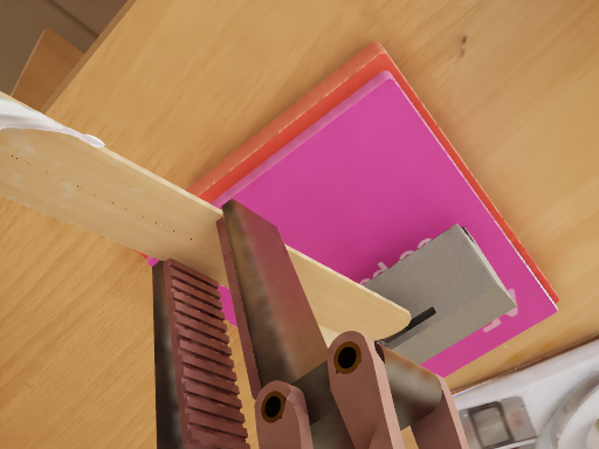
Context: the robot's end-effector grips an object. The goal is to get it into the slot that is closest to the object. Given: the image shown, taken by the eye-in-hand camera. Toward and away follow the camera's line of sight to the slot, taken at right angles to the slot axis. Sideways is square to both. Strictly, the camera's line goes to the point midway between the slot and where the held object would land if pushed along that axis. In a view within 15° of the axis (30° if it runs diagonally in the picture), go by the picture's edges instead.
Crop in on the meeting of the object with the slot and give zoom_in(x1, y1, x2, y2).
zoom_in(300, 240, 480, 420)
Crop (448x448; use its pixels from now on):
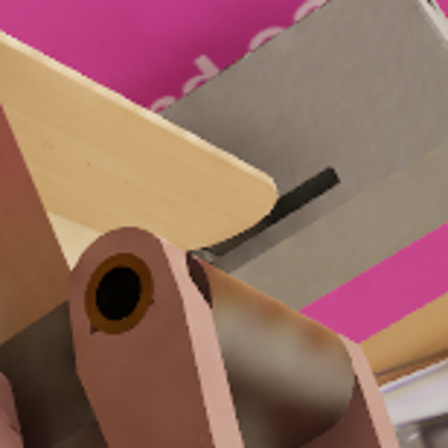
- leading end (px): [237, 229]
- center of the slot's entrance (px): [269, 215]
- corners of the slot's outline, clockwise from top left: [200, 246], [331, 165], [341, 182], [209, 264]
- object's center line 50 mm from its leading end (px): [74, 151]
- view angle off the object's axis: 31.2°
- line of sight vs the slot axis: 24.6°
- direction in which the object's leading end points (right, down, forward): [0.60, 0.36, 0.72]
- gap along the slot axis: 8.6 mm
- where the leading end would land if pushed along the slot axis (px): [256, 240]
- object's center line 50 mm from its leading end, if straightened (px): [104, 155]
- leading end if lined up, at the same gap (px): [251, 204]

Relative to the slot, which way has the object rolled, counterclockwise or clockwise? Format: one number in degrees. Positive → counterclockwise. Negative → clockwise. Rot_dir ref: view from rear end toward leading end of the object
-7.1

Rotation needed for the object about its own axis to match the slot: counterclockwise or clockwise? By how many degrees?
counterclockwise, 7.1°

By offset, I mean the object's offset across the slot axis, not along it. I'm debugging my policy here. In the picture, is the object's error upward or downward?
Downward

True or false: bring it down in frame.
False

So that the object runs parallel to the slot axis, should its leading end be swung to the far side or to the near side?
far side
